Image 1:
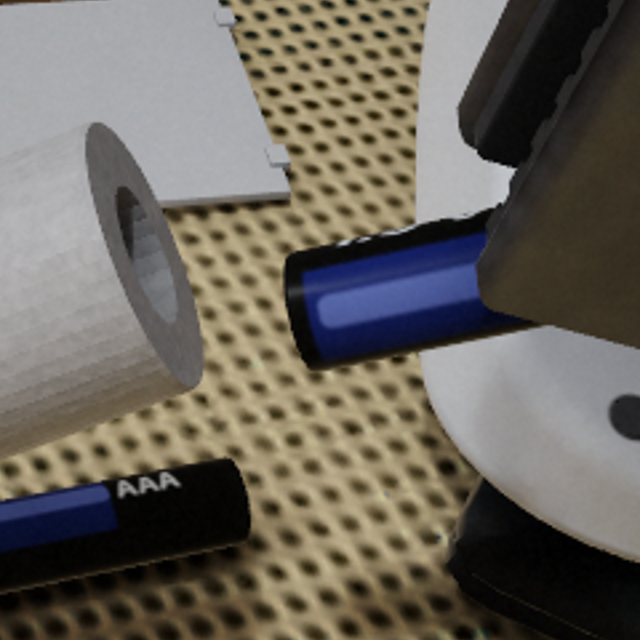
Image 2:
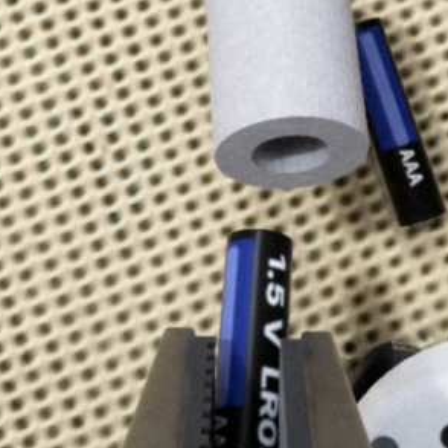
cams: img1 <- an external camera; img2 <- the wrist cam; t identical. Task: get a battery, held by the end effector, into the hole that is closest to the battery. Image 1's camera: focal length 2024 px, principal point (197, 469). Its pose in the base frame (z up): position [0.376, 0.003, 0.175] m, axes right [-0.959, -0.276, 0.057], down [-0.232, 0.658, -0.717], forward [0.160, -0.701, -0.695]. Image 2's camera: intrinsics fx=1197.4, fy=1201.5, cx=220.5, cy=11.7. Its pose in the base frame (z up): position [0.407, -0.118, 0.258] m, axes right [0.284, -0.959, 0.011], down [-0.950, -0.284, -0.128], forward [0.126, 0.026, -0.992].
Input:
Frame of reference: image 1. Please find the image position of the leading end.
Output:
(296, 314)

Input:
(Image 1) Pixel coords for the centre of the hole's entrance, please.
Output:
(147, 254)

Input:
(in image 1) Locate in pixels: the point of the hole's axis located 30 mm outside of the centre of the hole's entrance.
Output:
(475, 127)

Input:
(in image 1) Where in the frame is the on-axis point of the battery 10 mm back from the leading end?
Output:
(409, 290)

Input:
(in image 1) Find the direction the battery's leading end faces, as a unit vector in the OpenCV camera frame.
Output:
[-0.94, 0.18, 0.28]

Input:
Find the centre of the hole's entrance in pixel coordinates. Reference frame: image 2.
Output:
(291, 154)

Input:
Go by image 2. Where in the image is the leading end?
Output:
(260, 237)

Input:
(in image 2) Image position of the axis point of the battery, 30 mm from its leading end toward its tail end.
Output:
(247, 434)

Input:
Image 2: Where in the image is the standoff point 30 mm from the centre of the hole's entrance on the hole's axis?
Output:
(307, 340)

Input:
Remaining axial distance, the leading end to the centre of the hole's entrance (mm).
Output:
10.4 mm

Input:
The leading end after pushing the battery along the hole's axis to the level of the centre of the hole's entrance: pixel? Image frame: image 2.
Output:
(256, 177)

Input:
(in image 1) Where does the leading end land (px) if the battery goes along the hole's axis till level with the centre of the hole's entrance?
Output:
(186, 355)

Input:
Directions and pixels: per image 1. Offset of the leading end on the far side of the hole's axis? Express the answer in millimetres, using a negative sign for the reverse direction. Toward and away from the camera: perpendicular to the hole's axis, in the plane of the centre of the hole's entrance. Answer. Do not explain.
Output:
0.3

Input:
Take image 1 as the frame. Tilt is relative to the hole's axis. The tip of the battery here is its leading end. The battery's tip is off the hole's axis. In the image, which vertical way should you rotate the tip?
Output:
Down

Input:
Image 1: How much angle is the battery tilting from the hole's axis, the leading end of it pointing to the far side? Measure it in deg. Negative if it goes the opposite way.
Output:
3

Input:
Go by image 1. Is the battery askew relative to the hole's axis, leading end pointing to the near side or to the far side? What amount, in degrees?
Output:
far side, 3°

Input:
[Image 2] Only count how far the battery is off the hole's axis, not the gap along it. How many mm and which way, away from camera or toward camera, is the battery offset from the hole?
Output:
7.2 mm away from the camera.

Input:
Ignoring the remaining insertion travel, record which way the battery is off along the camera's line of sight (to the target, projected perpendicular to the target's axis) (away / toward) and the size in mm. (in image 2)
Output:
Away, 7.2 mm
